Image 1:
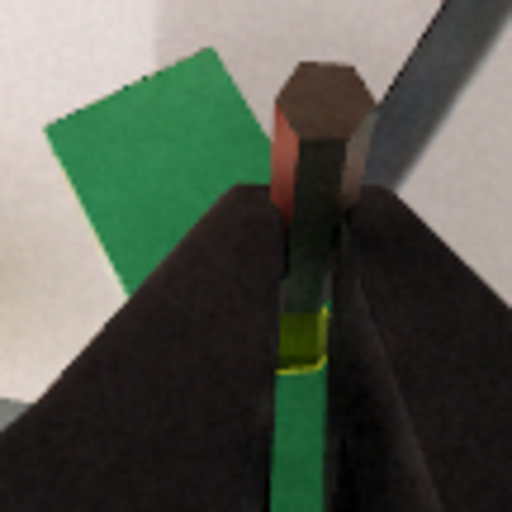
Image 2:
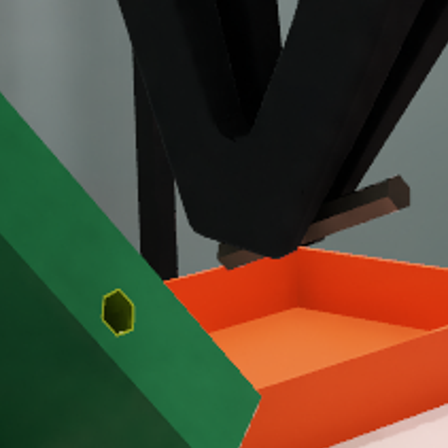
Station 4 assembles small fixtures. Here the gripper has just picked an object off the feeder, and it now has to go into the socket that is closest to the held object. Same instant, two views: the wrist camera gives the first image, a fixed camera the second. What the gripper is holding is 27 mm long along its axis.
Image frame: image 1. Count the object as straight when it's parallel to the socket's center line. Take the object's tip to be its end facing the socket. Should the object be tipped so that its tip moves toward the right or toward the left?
Its tip should move toward the right.

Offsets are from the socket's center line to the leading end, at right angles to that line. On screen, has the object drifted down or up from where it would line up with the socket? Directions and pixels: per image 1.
Down
